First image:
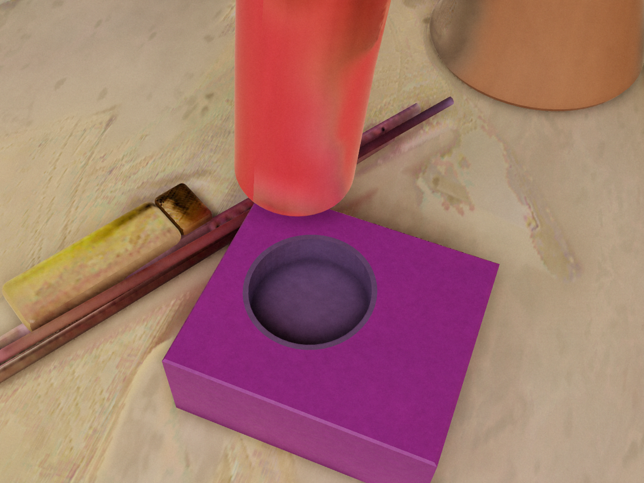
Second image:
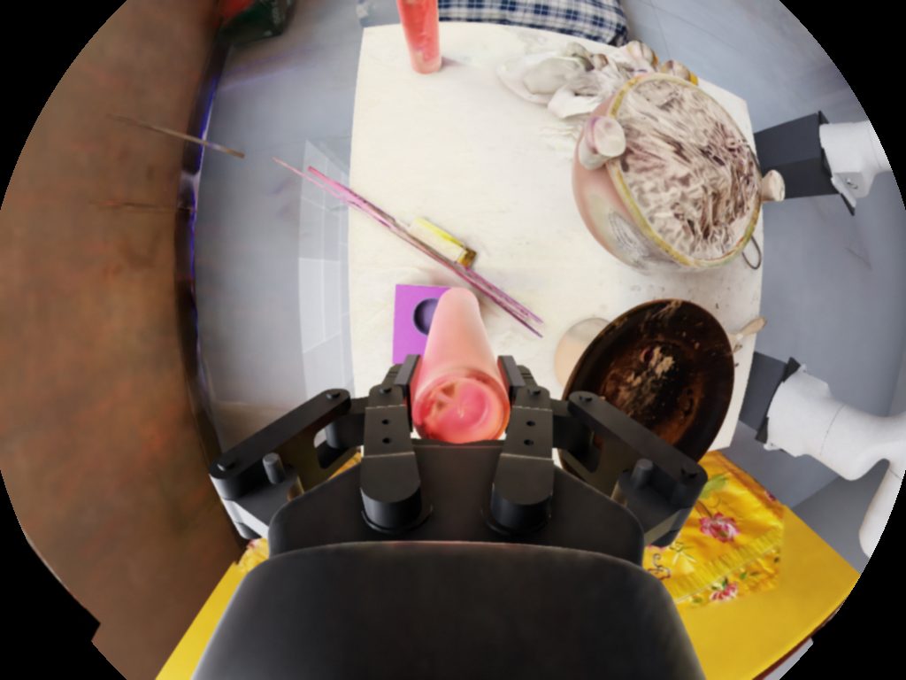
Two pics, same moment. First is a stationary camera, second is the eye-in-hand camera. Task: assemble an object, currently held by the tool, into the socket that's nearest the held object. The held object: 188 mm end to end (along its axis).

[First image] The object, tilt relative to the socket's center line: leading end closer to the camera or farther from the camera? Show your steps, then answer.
Leading end at (294, 169)
50 mm back along its center line: (310, 41)
If it were straight, that would be at (294, 36)
The difference has a component of 4.1 px closer to the camera
At about 2.57 px/mm, that's 4.1 / 2.57 = 1.6 mm
Its tail end leans asin(1.6 / 50) = 2° that way, so its leading end points farther from the camera
So: Farther
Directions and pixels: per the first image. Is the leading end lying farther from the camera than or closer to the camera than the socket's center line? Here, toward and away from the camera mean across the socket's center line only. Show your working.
Leading end at (294, 169), socket at (310, 289)
Gap along the axis ≈ 23.5 mm
Pushed straight in, it lands at (295, 217)
Its miss has a component of 71.7 px farther from the camera
Scale that way ≈ 2.54 px/mm
Offset = 71.7 / 2.54 = 28.2 mm
So: Farther
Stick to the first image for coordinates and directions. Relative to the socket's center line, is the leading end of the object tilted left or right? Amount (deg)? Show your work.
Leading end at (294, 169)
50 mm back along its center line: (310, 41)
If it were straight, that would be at (294, 36)
The difference has a component of 16.4 px right
At about 3.97 px/mm, that's 16.4 / 3.97 = 4.1 mm
Its tail end leans asin(4.1 / 50) = 5° that way, so its leading end points left
So: 5 degrees left
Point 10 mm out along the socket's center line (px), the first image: (311, 271)
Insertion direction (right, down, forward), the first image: [-0.03, 0.59, 0.81]
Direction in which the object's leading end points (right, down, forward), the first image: [-0.11, 0.56, 0.82]
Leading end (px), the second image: (458, 306)
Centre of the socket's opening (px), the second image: (432, 317)
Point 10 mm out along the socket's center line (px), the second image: (431, 319)
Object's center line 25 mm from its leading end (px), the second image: (458, 312)
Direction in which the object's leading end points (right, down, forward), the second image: [0.00, -0.30, 0.95]
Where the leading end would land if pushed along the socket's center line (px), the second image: (457, 304)
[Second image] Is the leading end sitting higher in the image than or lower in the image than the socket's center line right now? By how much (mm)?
13.4 mm higher
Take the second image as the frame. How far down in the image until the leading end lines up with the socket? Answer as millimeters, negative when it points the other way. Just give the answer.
13.4
